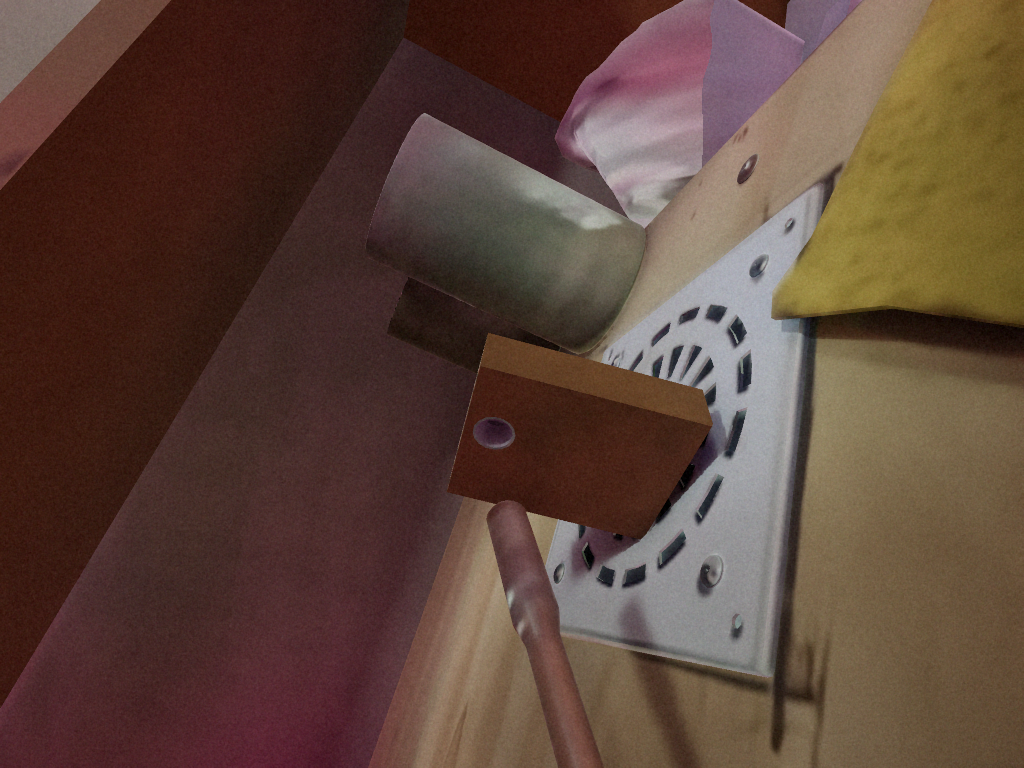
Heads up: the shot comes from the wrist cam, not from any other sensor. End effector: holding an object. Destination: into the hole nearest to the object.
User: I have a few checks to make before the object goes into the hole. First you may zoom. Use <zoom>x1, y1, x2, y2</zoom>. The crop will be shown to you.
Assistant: <zoom>350, 340, 660, 650</zoom>
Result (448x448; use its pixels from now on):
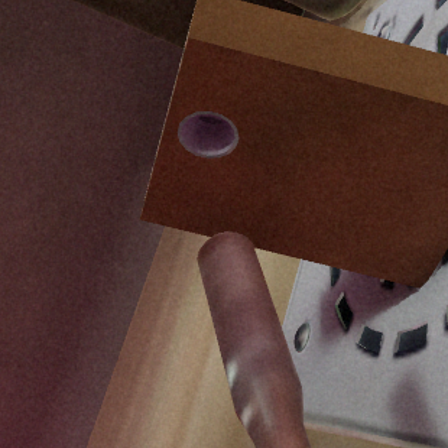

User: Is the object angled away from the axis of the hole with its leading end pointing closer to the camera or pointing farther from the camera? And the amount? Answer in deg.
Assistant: farther, 7 degrees

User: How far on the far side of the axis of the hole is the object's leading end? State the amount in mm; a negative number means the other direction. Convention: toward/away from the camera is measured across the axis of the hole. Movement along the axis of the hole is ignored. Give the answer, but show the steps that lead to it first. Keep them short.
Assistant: Leading end at [224, 251], hole at [208, 135]
Gap along the axis ≈ 28.9 mm
Pushed straight in, it lands at [238, 150]
Its miss has a component of 10.0 px farther from the camera
Scale that way ≈ 3.46 px/mm
Offset = 10.0 / 3.46 = 2.9 mm
=> 2.9

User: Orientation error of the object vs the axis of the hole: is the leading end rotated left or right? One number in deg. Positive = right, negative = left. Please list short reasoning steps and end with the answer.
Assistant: Leading end at [224, 251]
30 mm back along its center line: [263, 380]
If it were straight, that would be at [205, 394]
The difference has a component of 54.4 px right
At about 6.25 px/mm, that's 54.4 / 6.25 = 8.7 mm
Its back end leans asin(8.7 / 30) = 17° that way, so its leading end points left
=> -17

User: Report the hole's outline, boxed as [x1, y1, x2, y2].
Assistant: [181, 114, 235, 155]

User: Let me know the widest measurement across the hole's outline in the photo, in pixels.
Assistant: 54 px

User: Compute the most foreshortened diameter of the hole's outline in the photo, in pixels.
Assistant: 41 px

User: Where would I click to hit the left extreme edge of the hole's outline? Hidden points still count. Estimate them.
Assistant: [181, 131]

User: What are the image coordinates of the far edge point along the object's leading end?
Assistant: [222, 273]

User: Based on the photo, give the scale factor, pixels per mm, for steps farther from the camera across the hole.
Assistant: 3.5

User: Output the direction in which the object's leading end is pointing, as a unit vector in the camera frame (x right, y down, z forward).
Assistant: [-0.21, -0.50, 0.84]

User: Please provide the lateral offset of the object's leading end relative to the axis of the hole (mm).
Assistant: 7.6 mm
